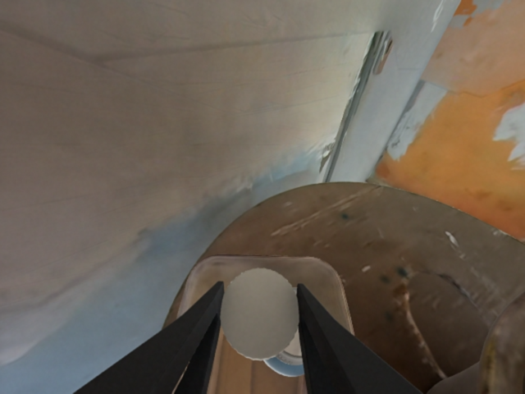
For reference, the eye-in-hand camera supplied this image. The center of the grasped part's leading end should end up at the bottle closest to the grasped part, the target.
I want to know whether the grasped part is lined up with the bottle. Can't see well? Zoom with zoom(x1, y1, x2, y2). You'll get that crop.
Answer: zoom(170, 184, 380, 394)
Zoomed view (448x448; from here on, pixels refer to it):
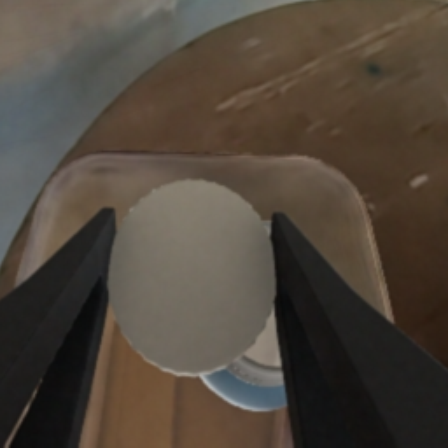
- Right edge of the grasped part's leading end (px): [269, 274]
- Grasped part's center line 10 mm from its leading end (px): [192, 265]
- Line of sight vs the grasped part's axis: 10.8°
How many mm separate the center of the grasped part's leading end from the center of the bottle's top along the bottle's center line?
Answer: Hard to tell when looking along the axis: roughly 0 to 4 mm. A side view would settle it.
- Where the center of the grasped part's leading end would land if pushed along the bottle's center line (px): [192, 276]
